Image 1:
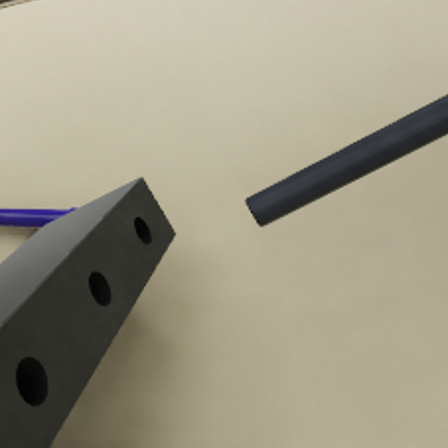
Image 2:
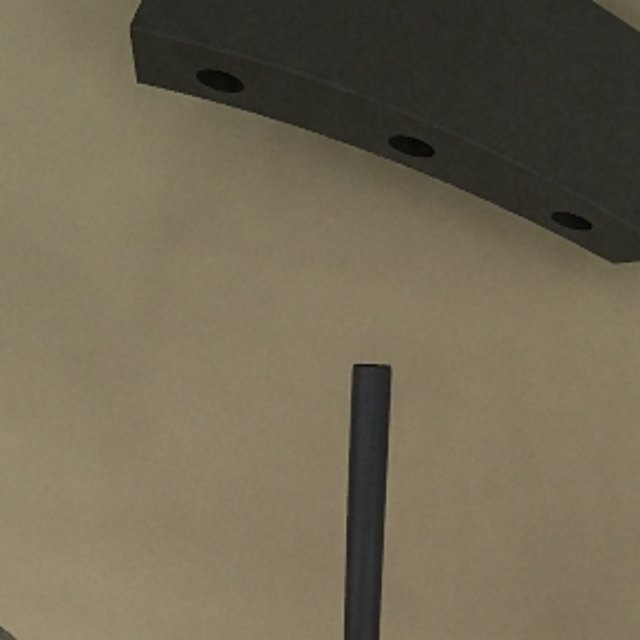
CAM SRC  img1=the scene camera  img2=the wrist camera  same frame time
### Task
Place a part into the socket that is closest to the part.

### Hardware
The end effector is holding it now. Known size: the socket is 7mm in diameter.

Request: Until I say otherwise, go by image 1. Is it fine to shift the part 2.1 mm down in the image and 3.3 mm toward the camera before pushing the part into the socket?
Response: No. Swing the part's back end 4° down in the image and 14° toward the camera, pivoting on its leading end. Then make that move, and slide it straight in.
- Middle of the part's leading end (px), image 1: [252, 213]
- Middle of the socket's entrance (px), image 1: [100, 288]
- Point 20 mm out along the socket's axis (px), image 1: [188, 253]
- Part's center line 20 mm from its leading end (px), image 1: [362, 157]
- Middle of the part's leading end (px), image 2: [372, 364]
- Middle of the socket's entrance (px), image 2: [411, 146]
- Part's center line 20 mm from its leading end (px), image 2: [366, 504]
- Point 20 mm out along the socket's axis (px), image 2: [371, 271]
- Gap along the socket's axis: 32.6 mm
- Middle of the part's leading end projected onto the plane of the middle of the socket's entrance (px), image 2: [437, 154]
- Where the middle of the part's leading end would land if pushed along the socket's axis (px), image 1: [104, 275]
